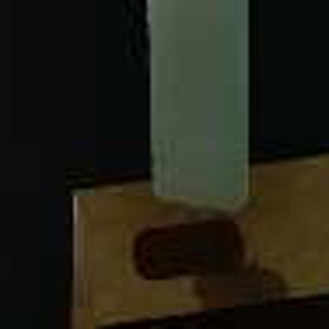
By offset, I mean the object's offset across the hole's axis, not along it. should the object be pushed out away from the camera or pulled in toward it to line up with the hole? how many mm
pulled in toward the camera, 4.3 mm

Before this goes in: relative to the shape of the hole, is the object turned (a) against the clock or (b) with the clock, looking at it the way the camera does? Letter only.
b

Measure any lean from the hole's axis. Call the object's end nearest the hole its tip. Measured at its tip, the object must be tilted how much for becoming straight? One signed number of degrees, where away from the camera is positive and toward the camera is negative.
+15°

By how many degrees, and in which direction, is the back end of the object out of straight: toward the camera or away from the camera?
15°, away from the camera

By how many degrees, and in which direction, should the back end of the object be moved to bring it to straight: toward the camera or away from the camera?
15°, toward the camera

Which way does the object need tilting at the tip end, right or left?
Left

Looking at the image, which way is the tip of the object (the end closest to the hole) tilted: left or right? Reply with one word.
right

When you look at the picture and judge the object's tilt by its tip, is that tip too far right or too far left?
The tip is too far right.
